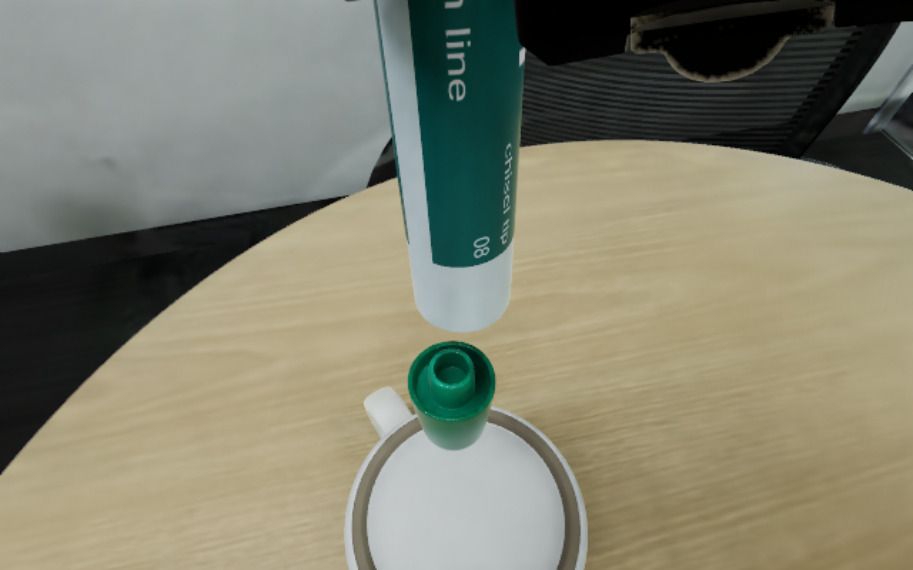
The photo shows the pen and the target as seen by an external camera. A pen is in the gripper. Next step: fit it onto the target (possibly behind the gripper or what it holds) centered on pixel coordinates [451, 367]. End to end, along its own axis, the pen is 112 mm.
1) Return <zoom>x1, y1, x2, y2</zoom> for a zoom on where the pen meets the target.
<zoom>340, 120, 660, 440</zoom>
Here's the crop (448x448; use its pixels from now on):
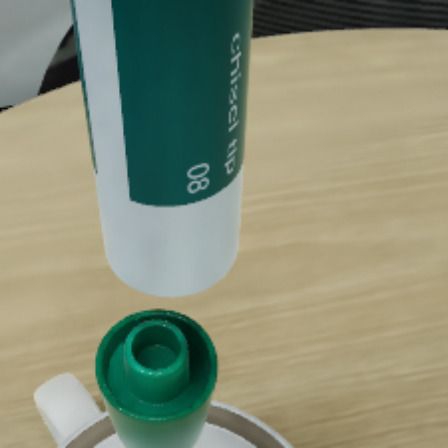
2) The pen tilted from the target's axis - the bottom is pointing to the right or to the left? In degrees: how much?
1 deg right
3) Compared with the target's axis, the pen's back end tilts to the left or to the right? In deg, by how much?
1 deg left
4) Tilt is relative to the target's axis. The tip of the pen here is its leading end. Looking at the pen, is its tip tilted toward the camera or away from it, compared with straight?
toward
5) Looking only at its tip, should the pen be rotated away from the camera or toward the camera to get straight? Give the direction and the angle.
Away from the camera, 4°
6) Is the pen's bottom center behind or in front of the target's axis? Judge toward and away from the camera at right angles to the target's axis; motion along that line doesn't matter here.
behind
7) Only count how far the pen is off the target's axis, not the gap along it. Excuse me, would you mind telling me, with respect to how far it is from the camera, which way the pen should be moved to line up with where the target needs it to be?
Nearer the camera
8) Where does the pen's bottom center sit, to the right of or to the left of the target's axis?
right
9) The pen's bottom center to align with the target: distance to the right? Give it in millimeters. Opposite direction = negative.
-3
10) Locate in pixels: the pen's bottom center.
[171, 244]
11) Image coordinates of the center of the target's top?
[155, 346]
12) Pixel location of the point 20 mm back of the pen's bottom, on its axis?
[167, 136]
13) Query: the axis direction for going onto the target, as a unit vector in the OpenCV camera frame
[0.01, 0.59, 0.81]
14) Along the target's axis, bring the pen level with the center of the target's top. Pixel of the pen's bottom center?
[171, 296]
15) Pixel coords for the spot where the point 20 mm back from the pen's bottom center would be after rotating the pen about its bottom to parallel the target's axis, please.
[171, 144]
